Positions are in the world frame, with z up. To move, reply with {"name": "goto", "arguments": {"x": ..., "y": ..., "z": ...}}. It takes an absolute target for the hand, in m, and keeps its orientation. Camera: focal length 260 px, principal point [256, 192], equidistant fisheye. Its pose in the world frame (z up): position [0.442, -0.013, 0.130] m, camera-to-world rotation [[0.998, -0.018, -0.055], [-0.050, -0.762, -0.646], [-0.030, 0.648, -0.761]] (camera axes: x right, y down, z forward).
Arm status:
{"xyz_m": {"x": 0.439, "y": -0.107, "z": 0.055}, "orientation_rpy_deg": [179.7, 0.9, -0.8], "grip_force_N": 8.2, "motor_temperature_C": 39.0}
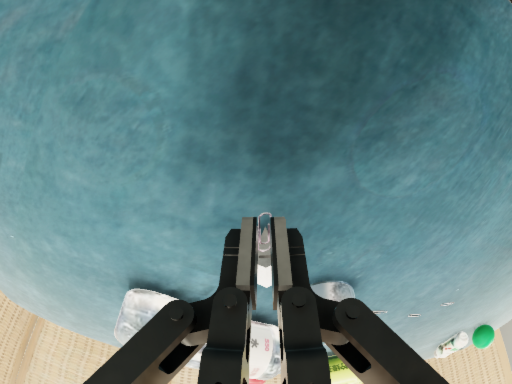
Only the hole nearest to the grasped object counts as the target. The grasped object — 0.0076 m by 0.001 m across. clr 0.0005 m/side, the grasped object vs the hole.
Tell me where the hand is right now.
{"x": 0.439, "y": -0.107, "z": 0.055}
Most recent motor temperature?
39.0 C
